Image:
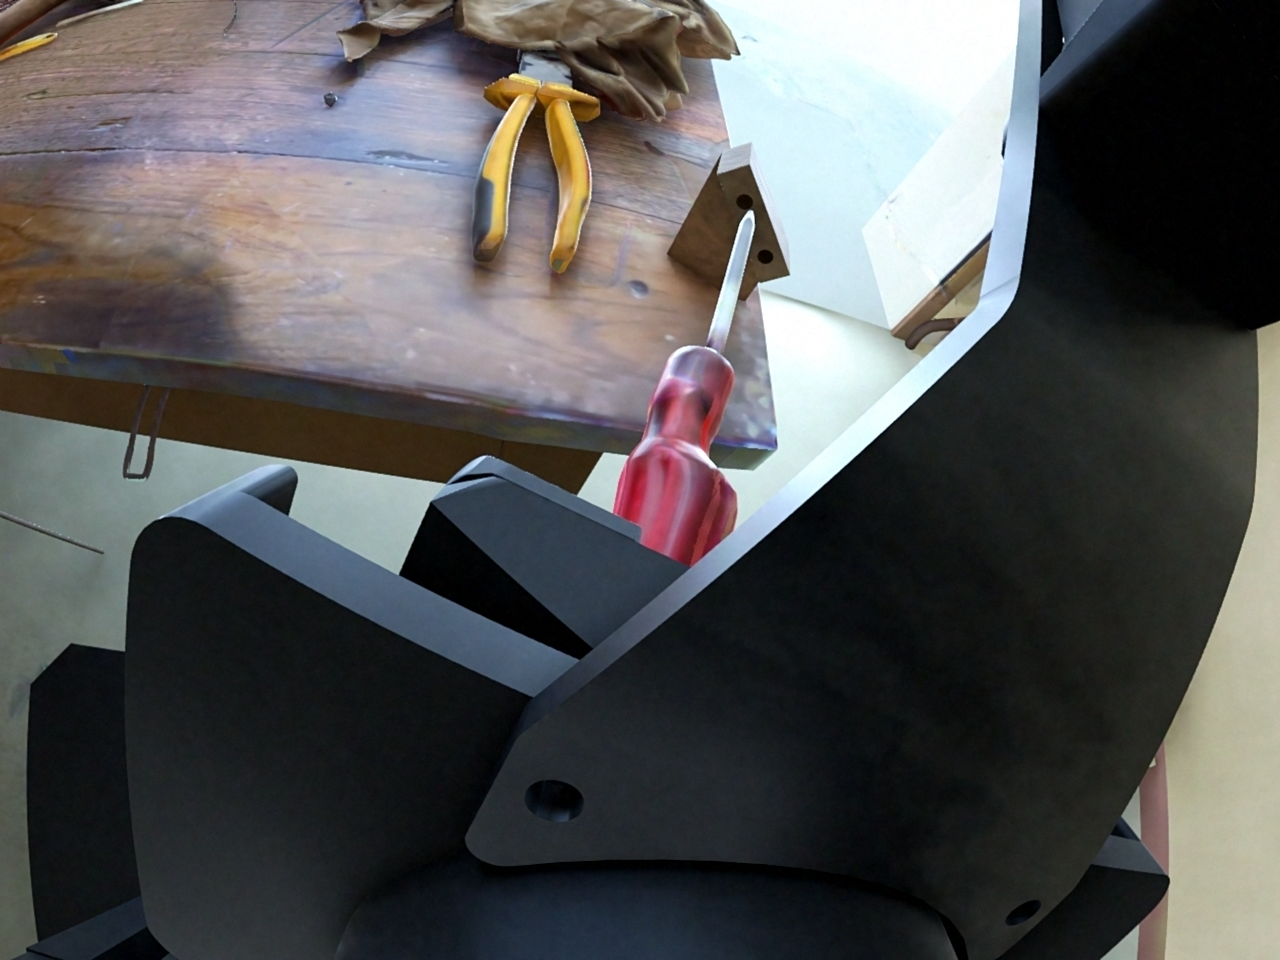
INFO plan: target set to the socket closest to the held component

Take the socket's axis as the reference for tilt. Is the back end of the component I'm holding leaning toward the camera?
No.
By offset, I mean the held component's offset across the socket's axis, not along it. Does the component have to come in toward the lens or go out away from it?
in
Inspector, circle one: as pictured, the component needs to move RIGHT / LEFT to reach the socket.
Left
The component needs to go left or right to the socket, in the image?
Left
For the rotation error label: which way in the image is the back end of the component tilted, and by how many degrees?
Left, 6°
